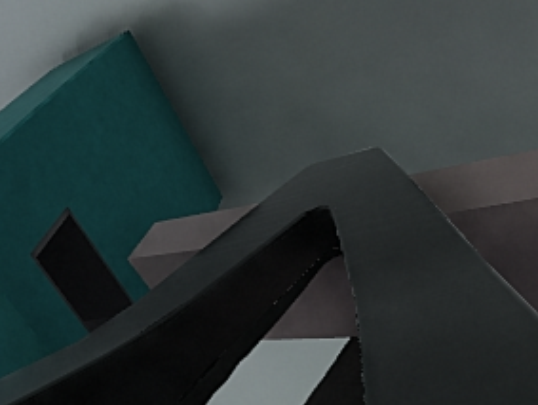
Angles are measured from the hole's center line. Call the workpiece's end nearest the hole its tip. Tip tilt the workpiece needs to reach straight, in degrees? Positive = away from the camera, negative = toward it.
-13°

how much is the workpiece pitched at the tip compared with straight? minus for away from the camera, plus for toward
-13°

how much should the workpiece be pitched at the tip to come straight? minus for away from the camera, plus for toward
+13°

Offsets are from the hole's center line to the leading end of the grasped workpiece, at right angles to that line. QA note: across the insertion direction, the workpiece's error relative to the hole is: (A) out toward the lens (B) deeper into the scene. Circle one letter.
B

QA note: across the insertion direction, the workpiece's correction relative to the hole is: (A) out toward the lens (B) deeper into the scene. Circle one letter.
A

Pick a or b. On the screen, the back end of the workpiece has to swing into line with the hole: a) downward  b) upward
b

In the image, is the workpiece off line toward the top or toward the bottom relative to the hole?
Toward the bottom

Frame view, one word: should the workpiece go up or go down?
up
